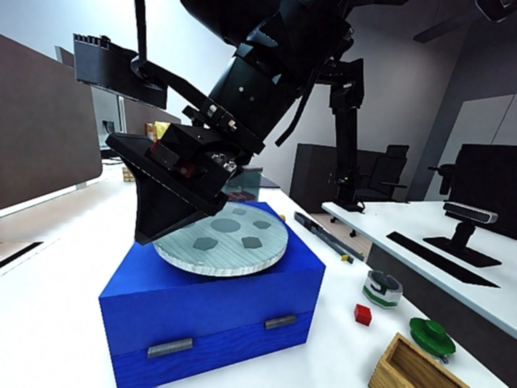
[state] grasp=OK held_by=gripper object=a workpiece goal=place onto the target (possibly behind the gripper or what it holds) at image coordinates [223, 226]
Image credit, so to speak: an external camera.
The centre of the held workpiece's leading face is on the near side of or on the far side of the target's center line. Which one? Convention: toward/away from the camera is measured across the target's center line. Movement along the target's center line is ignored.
Near side
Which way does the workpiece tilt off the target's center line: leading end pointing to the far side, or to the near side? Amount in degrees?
0 degrees
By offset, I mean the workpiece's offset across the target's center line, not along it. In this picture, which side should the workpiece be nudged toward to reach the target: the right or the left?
It should be nudged toward the left.
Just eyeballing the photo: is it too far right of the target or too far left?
It's too far right.
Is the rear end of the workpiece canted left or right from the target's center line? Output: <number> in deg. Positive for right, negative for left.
3
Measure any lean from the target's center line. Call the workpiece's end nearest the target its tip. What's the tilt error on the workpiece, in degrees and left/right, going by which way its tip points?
3° left
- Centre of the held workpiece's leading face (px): (225, 230)
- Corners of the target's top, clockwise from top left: (160, 201), (266, 201), (327, 266), (96, 298)
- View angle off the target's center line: 62 degrees
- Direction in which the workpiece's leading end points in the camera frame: [-0.15, 0.95, 0.27]
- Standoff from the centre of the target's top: 0.0124 m
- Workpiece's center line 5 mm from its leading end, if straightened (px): (225, 226)
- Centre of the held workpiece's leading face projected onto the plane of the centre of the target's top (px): (224, 241)
